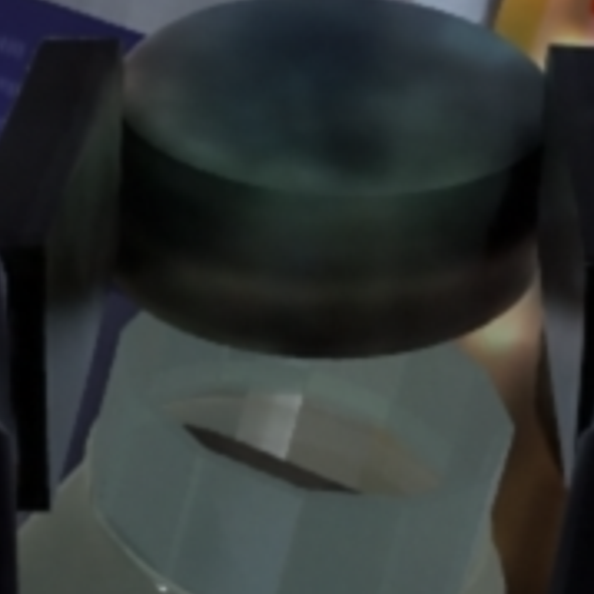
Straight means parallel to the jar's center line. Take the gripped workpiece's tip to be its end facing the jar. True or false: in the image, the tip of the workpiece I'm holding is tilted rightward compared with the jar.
True
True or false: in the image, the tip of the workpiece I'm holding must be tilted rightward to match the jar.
False
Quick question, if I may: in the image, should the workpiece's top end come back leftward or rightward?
It should come back 10° rightward.
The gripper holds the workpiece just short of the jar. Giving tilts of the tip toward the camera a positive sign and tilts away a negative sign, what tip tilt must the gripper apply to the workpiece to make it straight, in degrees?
+6°
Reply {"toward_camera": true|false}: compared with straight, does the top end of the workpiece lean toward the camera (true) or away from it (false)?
{"toward_camera": true}
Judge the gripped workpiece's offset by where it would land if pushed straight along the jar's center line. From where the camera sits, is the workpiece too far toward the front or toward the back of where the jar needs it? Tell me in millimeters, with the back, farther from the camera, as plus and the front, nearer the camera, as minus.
+5.5 mm
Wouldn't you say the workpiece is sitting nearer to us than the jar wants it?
No
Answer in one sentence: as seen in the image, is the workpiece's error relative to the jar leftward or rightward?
Its error is leftward.
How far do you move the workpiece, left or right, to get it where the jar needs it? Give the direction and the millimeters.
3.5 mm right
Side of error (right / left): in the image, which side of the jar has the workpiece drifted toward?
Left
